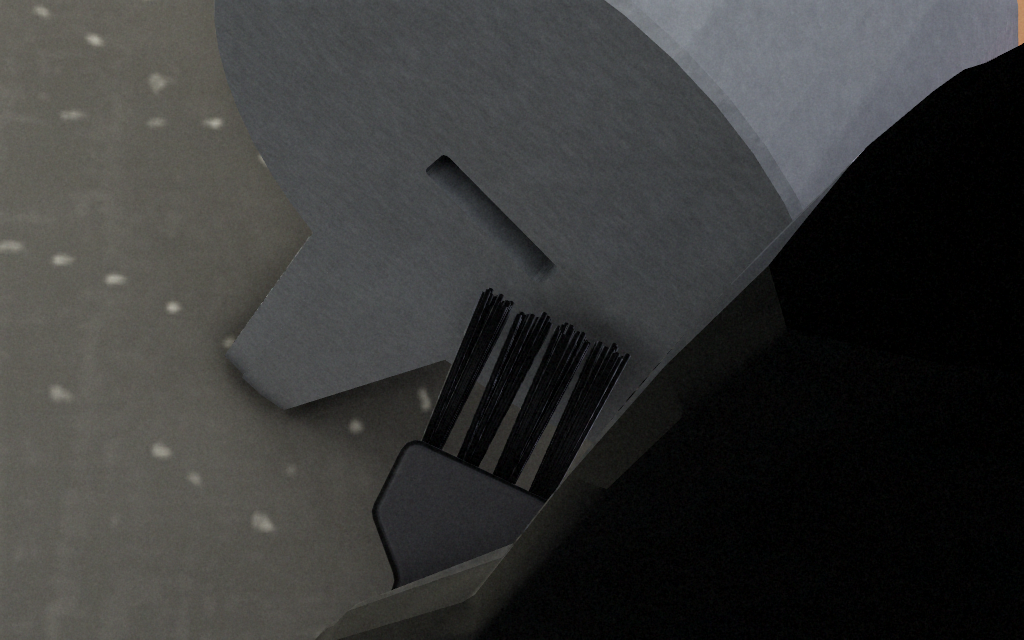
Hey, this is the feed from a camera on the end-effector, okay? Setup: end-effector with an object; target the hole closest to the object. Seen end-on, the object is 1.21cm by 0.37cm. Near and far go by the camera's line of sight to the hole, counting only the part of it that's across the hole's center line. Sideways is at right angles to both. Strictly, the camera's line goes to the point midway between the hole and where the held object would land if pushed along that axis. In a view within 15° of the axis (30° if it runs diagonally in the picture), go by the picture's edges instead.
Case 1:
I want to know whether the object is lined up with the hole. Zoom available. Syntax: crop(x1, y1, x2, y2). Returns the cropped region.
crop(270, 60, 850, 640)
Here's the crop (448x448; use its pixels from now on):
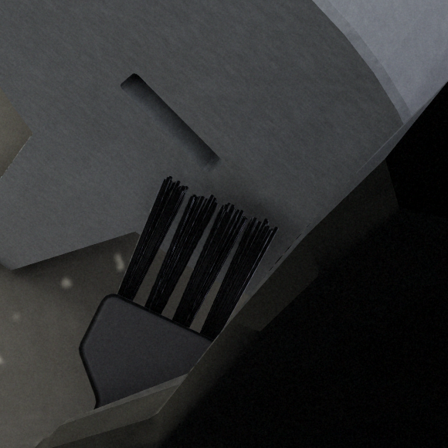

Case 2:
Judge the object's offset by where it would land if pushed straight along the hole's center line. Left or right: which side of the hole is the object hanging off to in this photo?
right

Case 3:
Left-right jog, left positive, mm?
8.6 mm

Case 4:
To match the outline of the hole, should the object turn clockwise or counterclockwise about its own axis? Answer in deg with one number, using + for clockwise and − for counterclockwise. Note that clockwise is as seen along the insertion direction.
+20

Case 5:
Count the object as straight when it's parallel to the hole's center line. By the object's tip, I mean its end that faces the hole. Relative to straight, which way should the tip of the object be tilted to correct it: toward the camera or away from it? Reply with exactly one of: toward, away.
away

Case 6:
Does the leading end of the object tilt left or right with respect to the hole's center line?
Left

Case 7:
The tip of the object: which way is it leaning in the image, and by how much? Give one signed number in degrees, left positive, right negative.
13°
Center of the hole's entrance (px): (171, 124)
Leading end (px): (222, 199)
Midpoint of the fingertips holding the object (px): (127, 436)
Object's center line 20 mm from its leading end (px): (131, 390)
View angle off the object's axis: 74°
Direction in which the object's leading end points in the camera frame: [0.42, -0.87, 0.25]
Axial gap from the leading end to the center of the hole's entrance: 4.3 mm
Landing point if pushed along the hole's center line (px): (246, 168)
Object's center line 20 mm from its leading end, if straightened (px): (95, 358)
